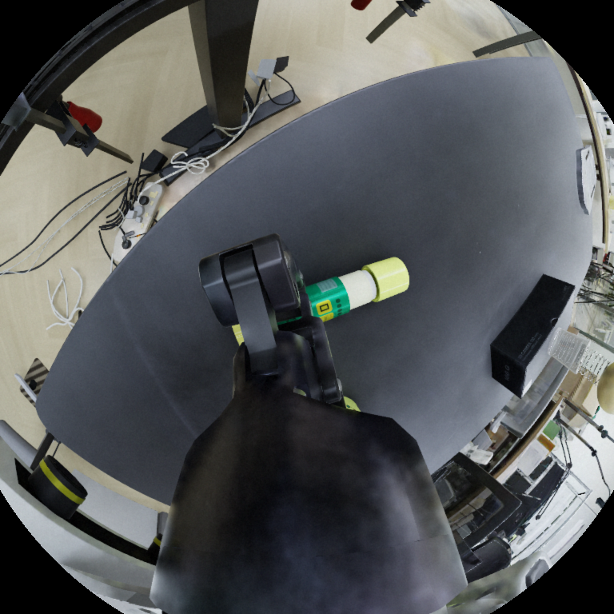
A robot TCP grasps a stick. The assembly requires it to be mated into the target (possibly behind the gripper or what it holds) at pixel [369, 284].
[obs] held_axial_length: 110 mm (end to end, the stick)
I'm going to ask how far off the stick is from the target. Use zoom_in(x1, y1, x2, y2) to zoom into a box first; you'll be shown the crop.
zoom_in(300, 240, 400, 340)
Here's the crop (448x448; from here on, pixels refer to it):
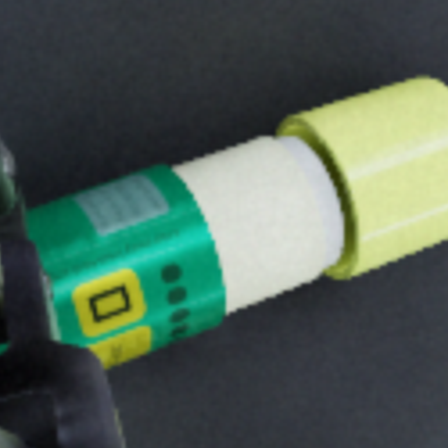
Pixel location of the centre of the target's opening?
(314, 198)
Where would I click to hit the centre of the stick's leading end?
(309, 200)
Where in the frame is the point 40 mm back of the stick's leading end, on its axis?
(107, 274)
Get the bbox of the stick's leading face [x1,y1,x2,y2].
[275, 134, 346, 264]
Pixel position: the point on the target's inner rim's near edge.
(345, 187)
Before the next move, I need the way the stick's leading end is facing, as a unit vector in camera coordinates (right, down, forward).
[0.93, -0.34, 0.16]
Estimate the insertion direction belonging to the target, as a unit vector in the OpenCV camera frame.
[0.93, -0.33, 0.15]
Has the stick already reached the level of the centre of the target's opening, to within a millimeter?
yes
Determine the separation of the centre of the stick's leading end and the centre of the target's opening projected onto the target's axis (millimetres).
0.4 mm
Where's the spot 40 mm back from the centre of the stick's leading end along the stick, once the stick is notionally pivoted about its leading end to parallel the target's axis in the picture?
(105, 271)
